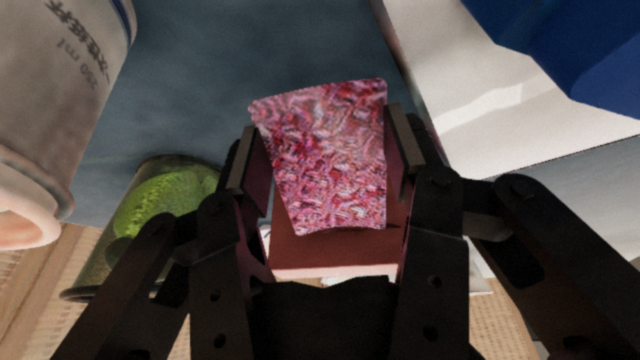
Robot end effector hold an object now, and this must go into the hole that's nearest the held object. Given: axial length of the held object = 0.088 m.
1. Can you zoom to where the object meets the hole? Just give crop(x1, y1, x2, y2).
crop(220, 100, 460, 340)
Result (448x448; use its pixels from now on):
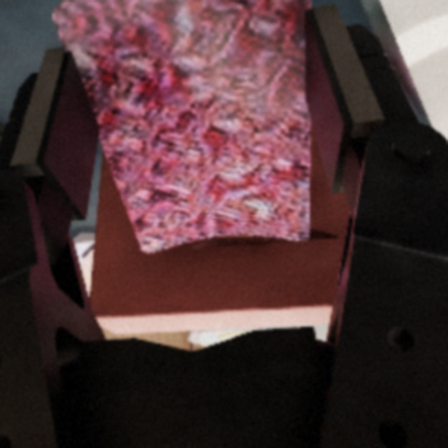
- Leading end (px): (224, 241)
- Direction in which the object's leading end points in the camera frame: [0.17, 0.77, 0.61]
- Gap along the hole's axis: 27.2 mm
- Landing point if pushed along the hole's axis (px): (228, 264)
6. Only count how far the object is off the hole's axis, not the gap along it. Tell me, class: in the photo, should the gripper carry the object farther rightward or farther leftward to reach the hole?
It should carry it farther rightward.
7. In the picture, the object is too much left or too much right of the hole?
Too much left
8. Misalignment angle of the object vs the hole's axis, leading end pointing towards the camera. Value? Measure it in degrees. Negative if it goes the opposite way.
20
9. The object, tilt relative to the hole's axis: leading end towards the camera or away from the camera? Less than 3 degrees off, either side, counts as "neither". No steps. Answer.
Towards
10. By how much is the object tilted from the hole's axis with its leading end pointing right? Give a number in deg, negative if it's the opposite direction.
3
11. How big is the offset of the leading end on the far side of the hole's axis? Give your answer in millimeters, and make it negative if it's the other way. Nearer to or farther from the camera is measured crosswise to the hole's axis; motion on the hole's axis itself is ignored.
-12.3
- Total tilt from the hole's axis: 20 degrees
